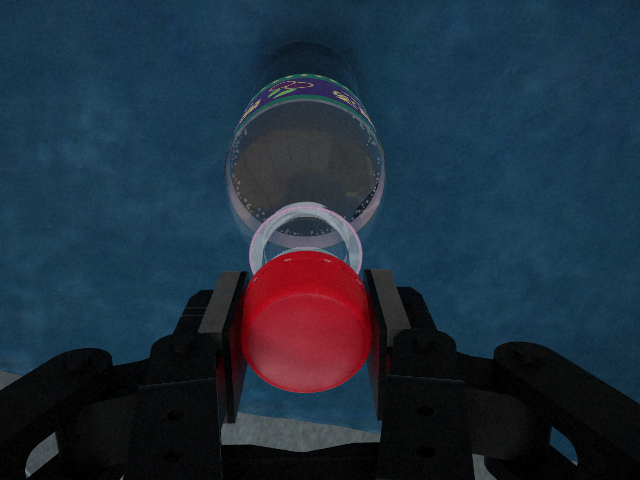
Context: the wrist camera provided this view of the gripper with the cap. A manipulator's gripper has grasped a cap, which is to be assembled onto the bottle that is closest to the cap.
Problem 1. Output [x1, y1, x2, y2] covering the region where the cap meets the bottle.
[210, 200, 410, 400]
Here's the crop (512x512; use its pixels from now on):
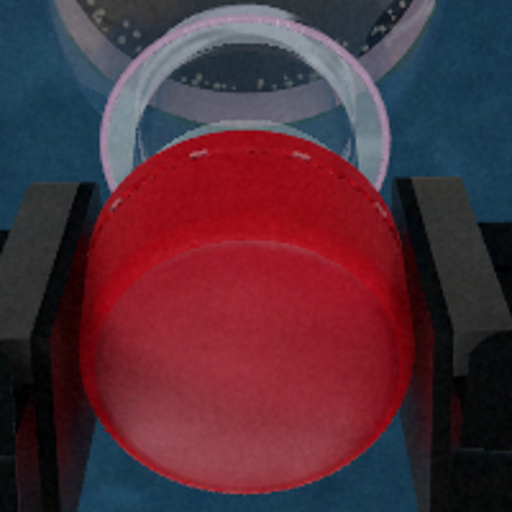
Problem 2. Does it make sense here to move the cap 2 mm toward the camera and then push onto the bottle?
Not yet. That move goes the wrong way. Move the cap 2 mm away from the camera. Then slide it straight on.
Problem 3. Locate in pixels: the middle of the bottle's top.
[245, 224]
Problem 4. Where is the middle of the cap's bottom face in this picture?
[245, 268]
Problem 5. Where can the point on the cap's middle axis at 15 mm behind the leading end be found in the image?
[247, 358]
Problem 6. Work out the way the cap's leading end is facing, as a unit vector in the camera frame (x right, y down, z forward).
[-0.03, -0.44, 0.90]
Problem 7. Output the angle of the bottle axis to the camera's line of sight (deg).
31°
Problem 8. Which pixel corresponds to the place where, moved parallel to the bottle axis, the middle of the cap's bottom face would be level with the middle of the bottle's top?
[245, 209]
